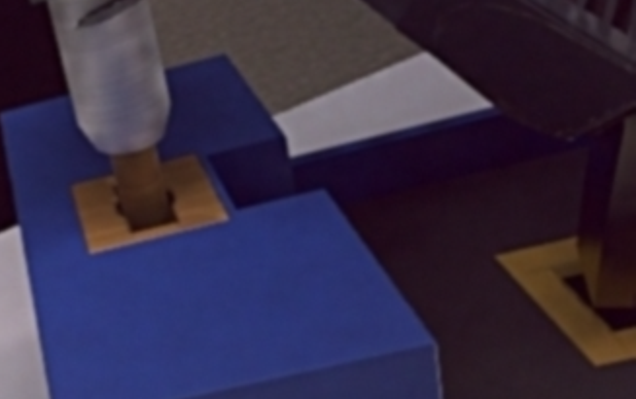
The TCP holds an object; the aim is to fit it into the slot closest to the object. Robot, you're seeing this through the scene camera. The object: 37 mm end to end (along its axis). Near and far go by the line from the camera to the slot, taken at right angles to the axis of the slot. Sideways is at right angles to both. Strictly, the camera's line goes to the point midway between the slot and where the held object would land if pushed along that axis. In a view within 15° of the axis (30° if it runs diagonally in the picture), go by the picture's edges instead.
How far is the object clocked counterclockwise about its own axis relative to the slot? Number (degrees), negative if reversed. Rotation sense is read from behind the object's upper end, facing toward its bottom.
-19

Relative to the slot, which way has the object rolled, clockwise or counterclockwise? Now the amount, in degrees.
clockwise, 19°

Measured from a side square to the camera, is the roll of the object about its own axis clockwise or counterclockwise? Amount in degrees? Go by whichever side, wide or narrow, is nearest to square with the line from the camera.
counterclockwise, 14°

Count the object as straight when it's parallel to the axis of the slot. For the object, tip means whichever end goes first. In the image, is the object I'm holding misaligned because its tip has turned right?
No

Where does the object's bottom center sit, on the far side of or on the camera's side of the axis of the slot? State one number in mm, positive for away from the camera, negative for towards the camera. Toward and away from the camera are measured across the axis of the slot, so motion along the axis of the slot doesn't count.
-3

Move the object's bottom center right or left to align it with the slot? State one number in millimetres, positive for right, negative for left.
1

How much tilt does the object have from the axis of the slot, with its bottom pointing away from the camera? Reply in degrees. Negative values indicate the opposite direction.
8
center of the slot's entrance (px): [608, 290]
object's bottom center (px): [603, 275]
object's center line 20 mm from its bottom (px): [615, 160]
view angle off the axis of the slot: 52°
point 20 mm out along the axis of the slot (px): [606, 167]

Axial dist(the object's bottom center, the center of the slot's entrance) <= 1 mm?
no
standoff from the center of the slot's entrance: 5 mm
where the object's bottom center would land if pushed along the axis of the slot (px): [604, 304]
